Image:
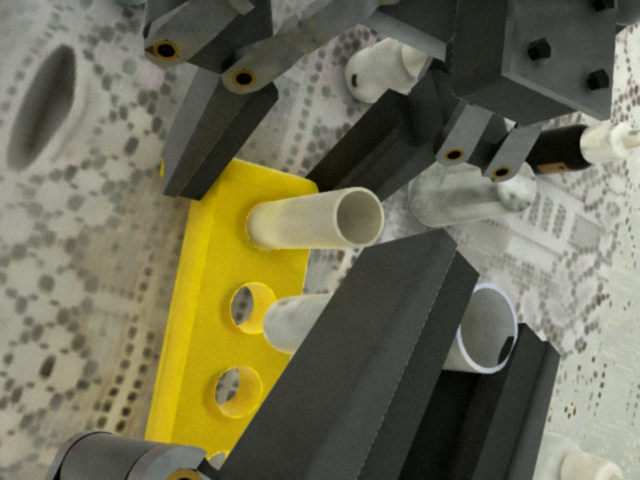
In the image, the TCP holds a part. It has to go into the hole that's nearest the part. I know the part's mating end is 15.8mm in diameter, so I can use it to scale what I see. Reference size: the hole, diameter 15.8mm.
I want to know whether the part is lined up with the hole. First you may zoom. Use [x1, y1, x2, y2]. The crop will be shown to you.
[140, 200, 340, 400]
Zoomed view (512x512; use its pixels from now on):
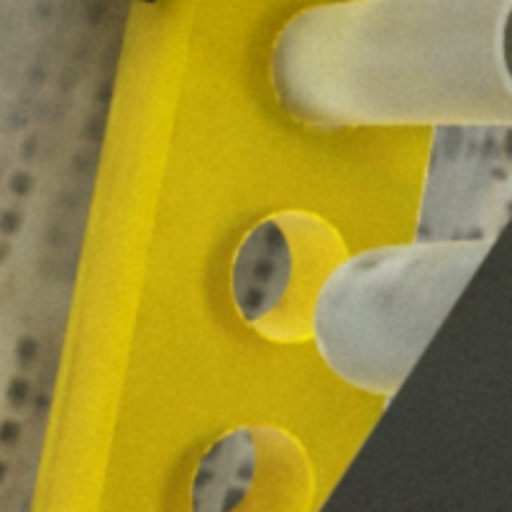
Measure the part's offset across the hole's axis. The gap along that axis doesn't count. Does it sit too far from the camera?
No.
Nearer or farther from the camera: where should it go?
farther
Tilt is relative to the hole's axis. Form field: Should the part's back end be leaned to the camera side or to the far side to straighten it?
The back end should be leaned 2.7° to the camera side.
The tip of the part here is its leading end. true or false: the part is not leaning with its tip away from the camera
true
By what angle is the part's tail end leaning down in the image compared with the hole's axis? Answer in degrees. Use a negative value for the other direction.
-6.1
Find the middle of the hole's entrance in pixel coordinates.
(292,276)
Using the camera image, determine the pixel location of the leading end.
(359,319)
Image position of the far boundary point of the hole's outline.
(347,288)
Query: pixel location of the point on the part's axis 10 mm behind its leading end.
(408,320)
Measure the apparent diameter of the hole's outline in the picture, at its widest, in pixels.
126
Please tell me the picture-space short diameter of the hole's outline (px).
113
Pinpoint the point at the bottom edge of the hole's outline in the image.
(278,339)
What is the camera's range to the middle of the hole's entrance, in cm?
21.6 cm
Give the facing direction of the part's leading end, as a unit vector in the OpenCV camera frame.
[-0.56, 0.10, 0.82]
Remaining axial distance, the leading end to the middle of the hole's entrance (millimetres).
30.0 mm
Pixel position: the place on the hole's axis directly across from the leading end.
(404,298)
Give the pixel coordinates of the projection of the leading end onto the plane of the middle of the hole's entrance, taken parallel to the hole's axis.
(251,295)
